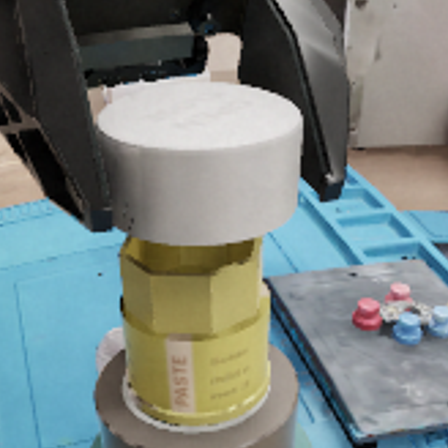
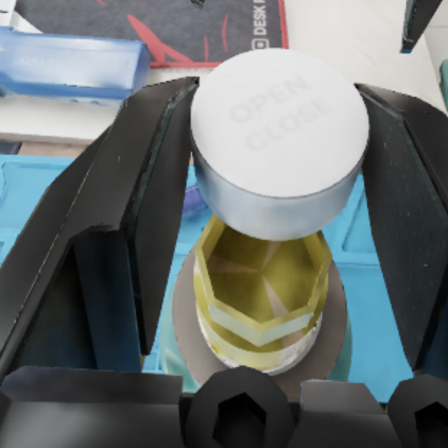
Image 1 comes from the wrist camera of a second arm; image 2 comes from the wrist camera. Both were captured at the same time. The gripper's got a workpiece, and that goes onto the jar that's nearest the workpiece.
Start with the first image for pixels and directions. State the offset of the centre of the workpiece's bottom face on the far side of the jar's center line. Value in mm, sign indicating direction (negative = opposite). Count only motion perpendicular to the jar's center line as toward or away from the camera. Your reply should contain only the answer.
-14
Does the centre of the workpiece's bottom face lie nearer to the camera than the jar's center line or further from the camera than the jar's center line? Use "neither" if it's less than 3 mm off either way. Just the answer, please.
nearer
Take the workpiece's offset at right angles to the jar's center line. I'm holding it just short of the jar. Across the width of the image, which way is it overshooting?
To the right.
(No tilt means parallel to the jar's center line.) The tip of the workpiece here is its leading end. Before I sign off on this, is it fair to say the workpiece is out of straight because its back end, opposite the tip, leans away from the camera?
No
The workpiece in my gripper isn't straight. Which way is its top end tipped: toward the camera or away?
Toward the camera.
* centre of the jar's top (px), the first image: [192, 240]
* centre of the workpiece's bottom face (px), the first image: [199, 198]
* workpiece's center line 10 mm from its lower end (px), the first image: [199, 148]
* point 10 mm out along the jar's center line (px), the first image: [190, 198]
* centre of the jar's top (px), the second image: [263, 251]
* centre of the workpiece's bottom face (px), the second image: [274, 158]
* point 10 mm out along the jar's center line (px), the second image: [265, 234]
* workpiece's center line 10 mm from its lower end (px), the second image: [277, 132]
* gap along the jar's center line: 16 mm
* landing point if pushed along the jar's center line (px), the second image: [270, 191]
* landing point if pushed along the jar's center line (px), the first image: [202, 273]
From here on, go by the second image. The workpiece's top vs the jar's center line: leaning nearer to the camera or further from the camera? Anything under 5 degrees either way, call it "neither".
neither
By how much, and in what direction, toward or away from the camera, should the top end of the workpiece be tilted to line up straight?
2° toward the camera
